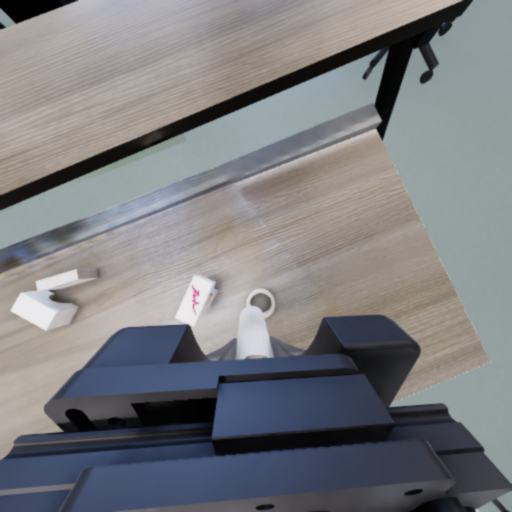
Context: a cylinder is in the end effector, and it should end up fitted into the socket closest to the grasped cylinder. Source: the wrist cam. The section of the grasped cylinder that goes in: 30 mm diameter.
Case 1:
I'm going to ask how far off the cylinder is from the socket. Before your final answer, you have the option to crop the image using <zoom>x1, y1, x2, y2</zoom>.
<zoom>180, 250, 290, 360</zoom>
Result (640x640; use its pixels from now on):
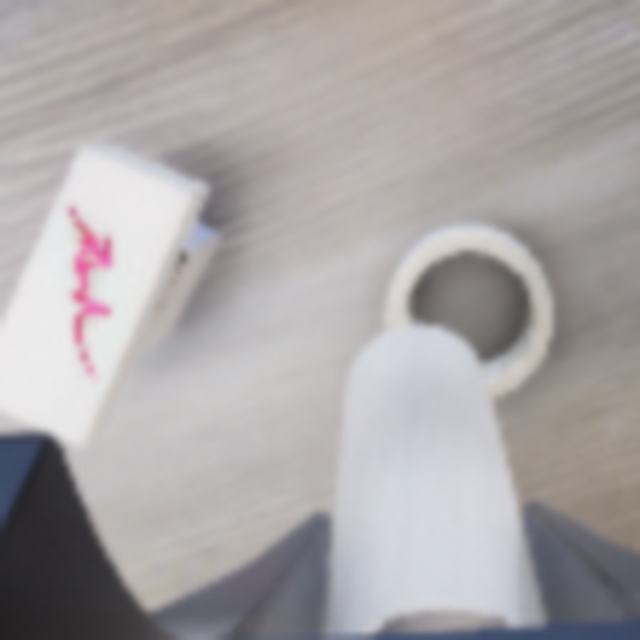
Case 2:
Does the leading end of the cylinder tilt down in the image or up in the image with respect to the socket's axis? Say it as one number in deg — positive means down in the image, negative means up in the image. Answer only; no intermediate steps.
-7
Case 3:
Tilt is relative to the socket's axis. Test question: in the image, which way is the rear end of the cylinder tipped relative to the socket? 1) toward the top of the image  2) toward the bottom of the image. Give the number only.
2
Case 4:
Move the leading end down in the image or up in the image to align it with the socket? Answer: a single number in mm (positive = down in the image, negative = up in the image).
-8.1
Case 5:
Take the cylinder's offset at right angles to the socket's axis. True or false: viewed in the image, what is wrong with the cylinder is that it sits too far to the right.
False
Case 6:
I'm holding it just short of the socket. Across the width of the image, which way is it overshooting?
To the left.
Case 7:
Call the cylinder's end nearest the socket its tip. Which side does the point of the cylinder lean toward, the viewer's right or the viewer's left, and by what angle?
The viewer's left, 4°
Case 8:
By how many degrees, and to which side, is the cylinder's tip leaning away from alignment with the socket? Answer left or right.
4 degrees, left
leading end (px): [417, 393]
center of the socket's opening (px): [469, 316]
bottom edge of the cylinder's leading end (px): [416, 461]
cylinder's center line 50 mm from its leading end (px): [426, 528]
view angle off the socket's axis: 12 degrees
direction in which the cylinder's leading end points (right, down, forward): [-0.05, -0.05, 1.00]
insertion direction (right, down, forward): [0.02, 0.07, 1.00]
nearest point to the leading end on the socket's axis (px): [471, 355]
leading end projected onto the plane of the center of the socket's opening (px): [423, 348]
